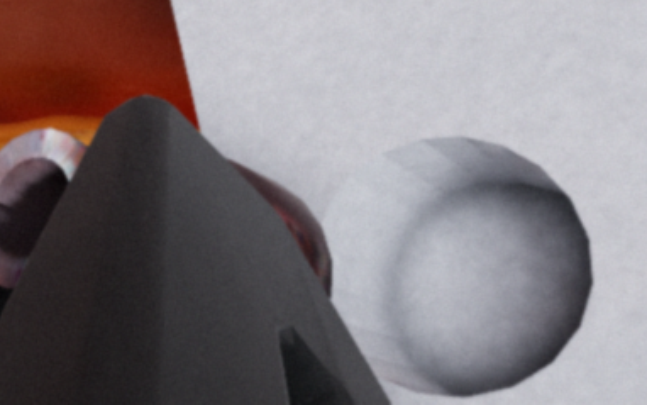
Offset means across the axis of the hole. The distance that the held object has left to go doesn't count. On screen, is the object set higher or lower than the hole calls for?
lower

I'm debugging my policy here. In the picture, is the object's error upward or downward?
Downward

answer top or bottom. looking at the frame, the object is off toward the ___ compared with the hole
bottom

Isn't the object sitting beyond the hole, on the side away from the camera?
Yes

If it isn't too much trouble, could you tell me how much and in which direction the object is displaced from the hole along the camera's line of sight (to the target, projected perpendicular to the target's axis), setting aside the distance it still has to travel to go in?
12.1 mm away from the camera
